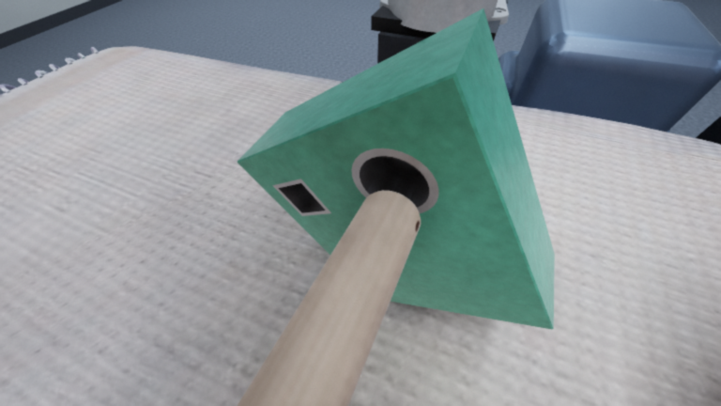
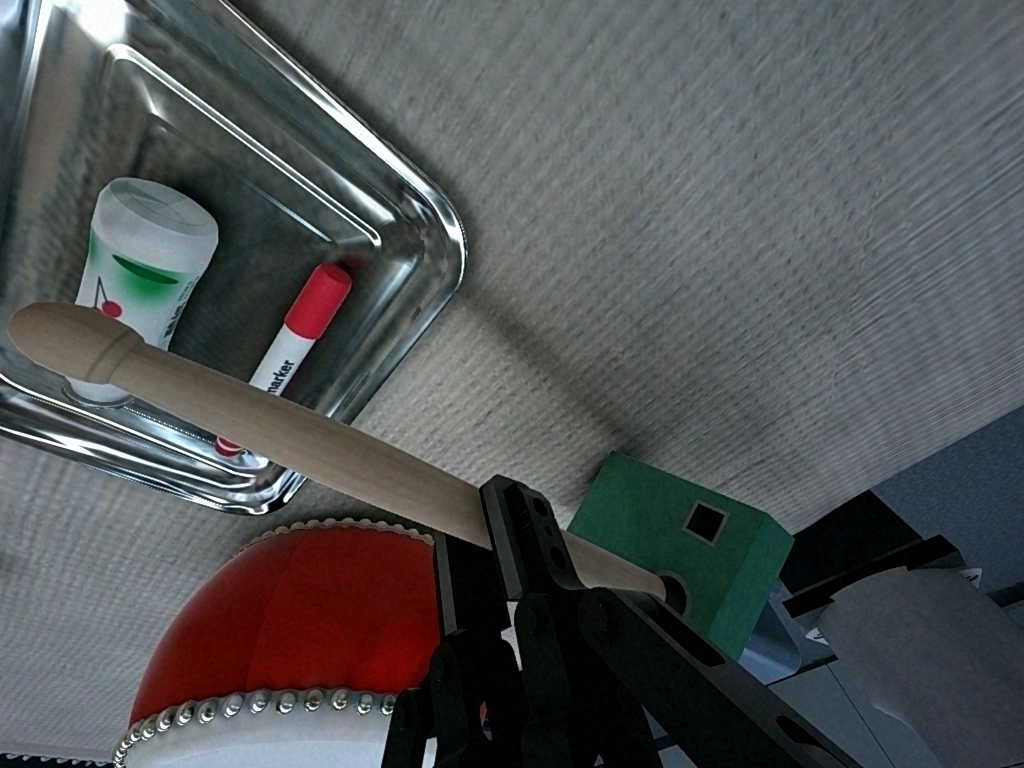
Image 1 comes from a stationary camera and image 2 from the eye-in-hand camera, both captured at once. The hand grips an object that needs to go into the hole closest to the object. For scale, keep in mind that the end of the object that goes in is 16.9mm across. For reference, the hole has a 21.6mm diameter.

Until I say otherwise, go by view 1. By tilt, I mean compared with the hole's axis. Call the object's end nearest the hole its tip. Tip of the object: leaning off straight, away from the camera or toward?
Away
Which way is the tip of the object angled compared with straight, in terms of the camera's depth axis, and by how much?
Away from the camera, 5°
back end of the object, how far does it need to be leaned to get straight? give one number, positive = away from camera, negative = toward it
+5°
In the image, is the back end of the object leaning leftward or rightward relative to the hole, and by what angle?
Leftward, 2°
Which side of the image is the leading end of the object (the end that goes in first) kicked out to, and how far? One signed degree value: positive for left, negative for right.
-2°
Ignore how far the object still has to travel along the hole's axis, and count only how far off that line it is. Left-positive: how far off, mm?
-3 mm
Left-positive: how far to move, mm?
3 mm
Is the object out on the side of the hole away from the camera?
Yes
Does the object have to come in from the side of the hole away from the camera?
Yes
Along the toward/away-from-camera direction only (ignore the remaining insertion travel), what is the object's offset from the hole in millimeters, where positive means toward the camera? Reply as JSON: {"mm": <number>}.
{"mm": -1}
